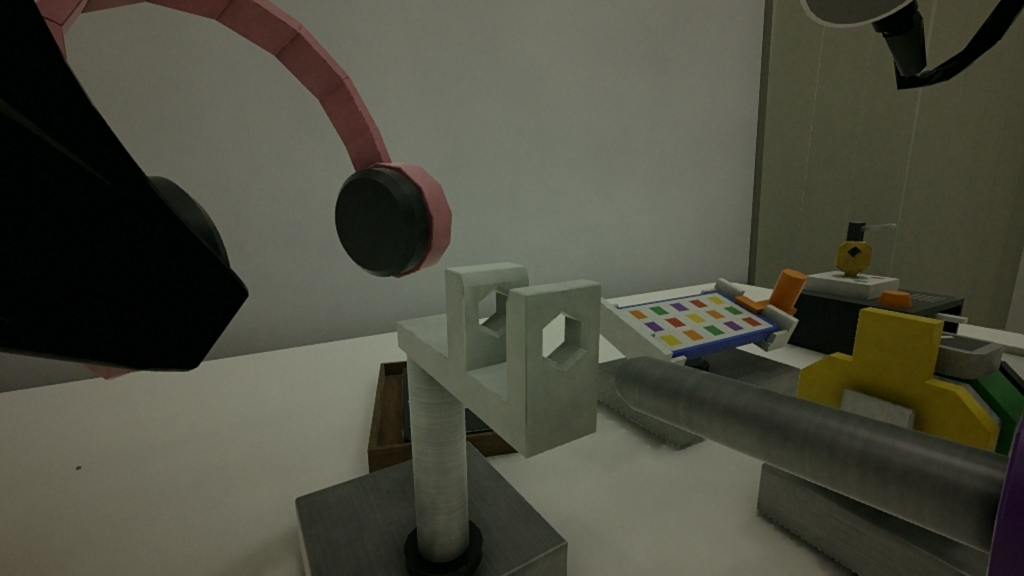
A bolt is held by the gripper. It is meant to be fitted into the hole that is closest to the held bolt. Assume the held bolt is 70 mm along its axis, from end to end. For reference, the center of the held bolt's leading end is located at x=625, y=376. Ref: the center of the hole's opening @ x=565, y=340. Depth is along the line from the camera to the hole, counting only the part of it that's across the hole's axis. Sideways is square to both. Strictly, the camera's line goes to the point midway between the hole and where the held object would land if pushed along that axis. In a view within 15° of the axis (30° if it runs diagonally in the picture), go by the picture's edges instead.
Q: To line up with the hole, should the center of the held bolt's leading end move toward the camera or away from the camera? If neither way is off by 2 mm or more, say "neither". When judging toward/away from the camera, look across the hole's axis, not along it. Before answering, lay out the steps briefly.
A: Leading end at x=625, y=376, hole at x=565, y=340
Gap along the axis ≈ 18.4 mm
Pushed straight in, it lands at x=551, y=343
Its miss has a component of 11.8 px toward the camera
Scale that way ≈ 4.01 px/mm
Offset = 11.8 / 4.01 = 2.9 mm
Final answer: away
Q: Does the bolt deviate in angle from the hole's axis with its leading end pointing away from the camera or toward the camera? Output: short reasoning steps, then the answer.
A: If it were straight, the bolt would be seen about 52° from end-on
It's seen about 55° from end-on
Its back end leans 55 - 52 = 3° away from the camera, so its leading end points toward the camera
Final answer: toward
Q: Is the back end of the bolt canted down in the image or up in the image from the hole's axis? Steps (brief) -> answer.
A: Leading end at x=625, y=376
30 mm back along its center line: x=879, y=463
If it were straight, that would be at x=868, y=485
The difference has a component of 24.5 px up in the image
At about 10.66 px/mm, that's 24.5 / 10.66 = 2.3 mm
Its back end leans asin(2.3 / 30) = 4° that way, so its leading end points down in the image
Final answer: up
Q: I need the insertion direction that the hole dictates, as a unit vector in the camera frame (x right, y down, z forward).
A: [-0.53, -0.17, 0.83]
